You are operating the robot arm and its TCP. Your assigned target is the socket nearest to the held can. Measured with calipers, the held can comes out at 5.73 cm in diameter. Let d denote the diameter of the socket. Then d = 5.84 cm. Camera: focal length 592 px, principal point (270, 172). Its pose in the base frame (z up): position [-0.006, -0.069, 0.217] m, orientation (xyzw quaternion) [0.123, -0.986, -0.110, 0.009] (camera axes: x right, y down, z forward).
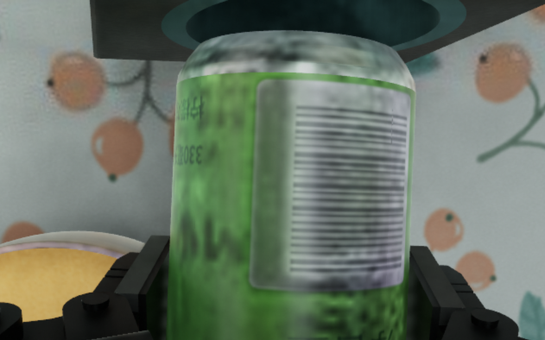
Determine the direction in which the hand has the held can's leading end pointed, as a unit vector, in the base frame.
[0.20, -0.95, -0.23]
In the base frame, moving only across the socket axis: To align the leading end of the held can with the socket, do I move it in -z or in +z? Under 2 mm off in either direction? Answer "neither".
+z
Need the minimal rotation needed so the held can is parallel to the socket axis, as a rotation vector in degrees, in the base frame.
[1, -1, 3]
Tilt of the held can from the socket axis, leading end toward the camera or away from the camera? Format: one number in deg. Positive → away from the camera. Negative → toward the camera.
-0.9
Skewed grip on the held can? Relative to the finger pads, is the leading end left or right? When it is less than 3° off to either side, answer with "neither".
neither
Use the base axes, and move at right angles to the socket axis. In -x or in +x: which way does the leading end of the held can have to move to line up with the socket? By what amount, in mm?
-x, 2.8 mm
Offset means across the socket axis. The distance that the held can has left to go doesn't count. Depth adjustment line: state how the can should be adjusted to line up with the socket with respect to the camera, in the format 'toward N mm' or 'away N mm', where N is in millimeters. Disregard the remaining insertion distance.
toward 5.2 mm
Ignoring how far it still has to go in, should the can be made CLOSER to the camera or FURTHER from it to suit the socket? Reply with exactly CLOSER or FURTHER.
CLOSER
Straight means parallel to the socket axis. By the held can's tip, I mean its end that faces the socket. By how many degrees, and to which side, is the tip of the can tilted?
3.7° to the right
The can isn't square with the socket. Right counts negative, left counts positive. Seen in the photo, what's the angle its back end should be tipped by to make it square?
-3.7°
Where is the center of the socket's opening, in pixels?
(311, 29)
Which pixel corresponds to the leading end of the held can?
(296, 54)
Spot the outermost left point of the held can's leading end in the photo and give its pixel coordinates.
(195, 51)
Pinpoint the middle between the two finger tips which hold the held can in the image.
(286, 278)
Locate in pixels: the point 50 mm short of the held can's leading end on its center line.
(288, 259)
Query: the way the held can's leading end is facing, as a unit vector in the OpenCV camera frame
[0.04, -1.00, 0.01]
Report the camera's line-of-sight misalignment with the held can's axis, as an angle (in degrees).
78.3°
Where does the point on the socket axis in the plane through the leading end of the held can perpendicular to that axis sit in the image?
(311, 49)
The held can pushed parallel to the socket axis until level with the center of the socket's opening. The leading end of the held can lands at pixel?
(296, 35)
